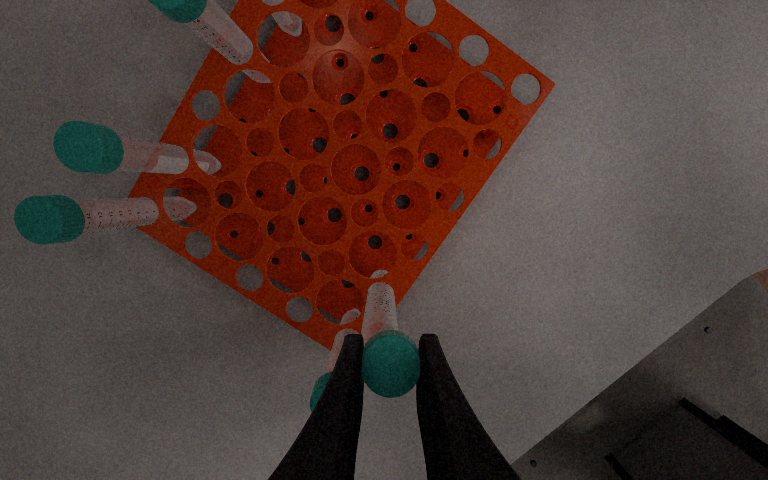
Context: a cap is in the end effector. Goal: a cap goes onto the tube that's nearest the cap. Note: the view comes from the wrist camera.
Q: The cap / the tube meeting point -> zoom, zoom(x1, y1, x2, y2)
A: zoom(300, 270, 420, 390)
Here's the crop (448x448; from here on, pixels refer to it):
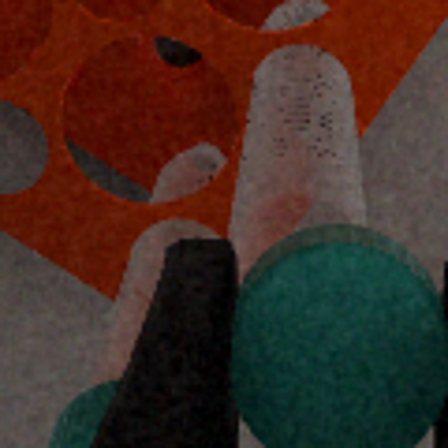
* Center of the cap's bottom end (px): (337,335)
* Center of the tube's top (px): (297,256)
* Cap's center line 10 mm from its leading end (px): (338,358)
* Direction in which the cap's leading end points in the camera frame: [0.01, 0.14, 0.99]
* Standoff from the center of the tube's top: 2.47 cm
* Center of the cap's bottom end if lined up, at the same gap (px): (292,368)

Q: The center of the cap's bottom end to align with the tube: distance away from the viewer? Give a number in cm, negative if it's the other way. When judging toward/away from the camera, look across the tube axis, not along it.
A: 0.35

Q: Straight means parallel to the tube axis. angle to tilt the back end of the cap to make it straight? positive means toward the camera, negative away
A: -16.7°
